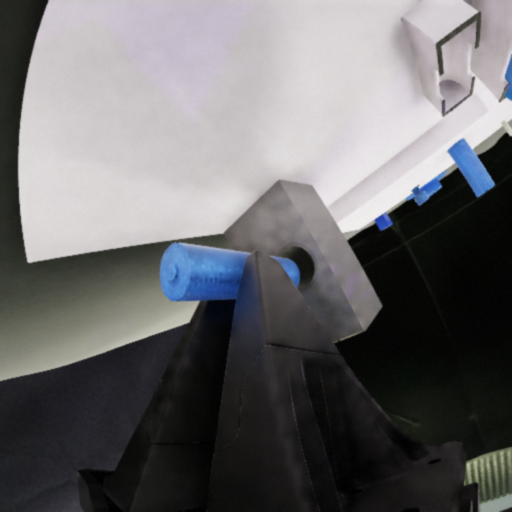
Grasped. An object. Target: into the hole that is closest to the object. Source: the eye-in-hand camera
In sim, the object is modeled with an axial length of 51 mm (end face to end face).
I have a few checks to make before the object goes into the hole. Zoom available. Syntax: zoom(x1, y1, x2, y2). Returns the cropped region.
zoom(180, 200, 350, 370)
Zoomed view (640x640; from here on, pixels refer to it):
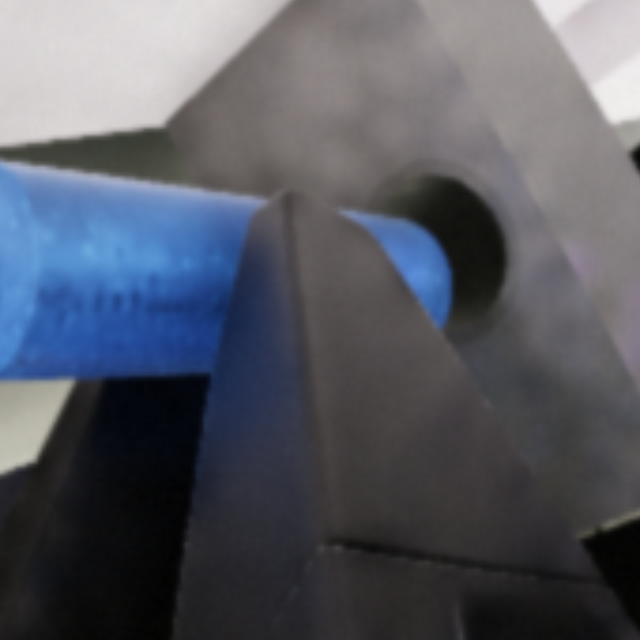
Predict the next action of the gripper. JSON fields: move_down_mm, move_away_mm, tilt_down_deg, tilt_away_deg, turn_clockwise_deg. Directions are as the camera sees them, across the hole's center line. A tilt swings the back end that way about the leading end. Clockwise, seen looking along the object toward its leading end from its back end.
{"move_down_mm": -2.0, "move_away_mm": -4.1, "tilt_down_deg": 12, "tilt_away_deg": 5, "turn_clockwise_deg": 0}
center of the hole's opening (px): (435, 254)
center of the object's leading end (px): (394, 290)
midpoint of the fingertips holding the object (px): (238, 256)
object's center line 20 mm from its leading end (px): (268, 285)
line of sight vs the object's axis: 33°
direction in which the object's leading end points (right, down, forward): [0.63, 0.09, 0.77]
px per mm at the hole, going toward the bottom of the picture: 9.6
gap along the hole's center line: 3.4 mm
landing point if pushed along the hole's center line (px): (411, 283)
